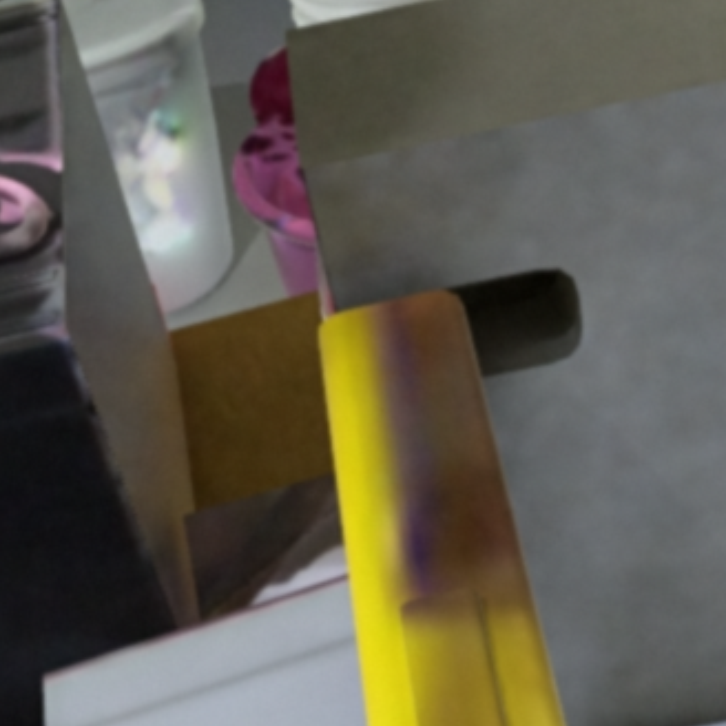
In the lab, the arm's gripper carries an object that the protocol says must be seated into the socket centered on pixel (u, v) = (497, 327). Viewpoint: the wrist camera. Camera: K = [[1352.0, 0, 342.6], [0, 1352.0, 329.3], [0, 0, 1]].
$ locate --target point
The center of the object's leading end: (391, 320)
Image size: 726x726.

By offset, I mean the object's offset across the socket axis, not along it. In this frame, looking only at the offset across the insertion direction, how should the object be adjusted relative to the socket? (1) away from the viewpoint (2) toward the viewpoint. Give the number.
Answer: 1
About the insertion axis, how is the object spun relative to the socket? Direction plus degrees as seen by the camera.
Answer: CCW 3°
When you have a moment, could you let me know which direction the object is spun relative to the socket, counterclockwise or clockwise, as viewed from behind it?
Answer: Counterclockwise
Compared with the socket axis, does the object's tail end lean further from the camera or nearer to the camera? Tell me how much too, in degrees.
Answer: 8° further
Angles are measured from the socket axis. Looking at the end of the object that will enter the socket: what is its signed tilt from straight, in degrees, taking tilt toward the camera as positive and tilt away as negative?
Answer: 8°
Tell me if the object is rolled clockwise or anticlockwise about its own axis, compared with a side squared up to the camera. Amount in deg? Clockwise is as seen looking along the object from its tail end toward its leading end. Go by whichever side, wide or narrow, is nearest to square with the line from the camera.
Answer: 4° anticlockwise
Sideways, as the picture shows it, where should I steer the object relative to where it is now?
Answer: Further right
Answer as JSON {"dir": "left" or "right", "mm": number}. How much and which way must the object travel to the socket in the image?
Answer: {"dir": "right", "mm": 10}
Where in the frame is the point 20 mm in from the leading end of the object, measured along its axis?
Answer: (421, 482)
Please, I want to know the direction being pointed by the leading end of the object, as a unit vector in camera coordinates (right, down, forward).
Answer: [-0.10, -0.69, 0.72]
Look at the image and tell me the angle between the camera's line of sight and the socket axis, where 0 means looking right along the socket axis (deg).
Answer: 37
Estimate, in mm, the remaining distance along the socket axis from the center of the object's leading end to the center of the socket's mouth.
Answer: 7 mm
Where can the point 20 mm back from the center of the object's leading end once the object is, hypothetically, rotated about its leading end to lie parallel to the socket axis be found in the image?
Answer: (417, 458)
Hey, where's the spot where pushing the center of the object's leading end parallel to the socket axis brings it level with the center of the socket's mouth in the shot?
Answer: (384, 281)
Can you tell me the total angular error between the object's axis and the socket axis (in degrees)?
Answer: 8
